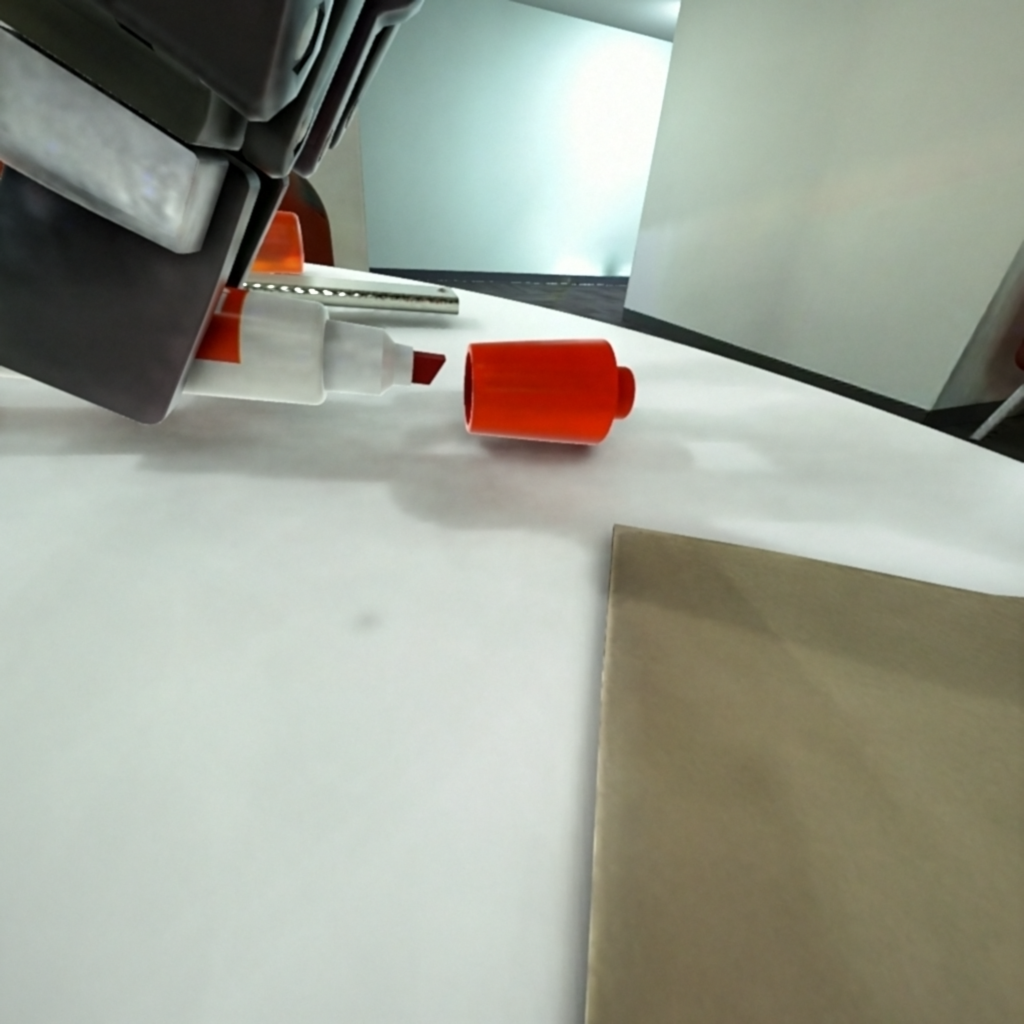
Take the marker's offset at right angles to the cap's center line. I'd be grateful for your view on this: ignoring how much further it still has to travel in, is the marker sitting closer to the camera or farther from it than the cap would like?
farther
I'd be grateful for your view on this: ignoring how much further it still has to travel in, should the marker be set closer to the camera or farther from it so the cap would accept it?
closer
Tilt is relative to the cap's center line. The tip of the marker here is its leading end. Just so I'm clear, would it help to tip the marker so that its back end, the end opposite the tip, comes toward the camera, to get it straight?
No
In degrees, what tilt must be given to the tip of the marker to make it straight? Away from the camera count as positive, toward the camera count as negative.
-3°
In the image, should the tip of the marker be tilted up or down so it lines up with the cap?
up
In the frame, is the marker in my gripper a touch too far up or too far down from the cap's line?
up
